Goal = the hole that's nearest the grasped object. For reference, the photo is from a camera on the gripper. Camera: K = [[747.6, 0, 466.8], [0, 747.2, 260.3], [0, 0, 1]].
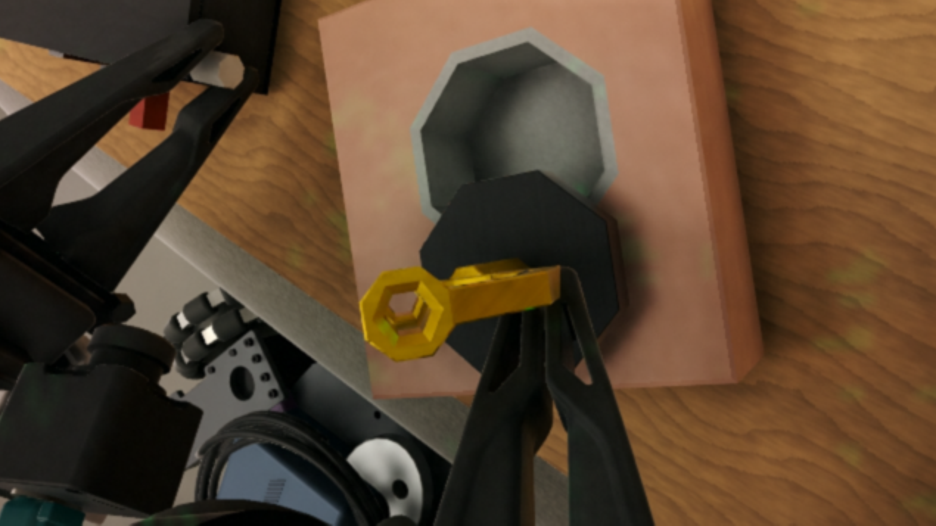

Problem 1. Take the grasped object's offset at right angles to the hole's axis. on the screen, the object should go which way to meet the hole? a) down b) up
b
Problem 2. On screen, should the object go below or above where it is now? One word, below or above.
above
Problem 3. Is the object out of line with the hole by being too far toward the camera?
Yes
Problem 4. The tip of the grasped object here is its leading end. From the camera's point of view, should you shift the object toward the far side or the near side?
The far side
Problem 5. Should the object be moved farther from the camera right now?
Yes
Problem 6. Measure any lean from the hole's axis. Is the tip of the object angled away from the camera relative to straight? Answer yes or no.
yes
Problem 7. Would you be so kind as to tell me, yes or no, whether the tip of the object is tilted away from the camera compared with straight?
Yes
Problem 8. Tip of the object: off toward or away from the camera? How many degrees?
Away, 5°
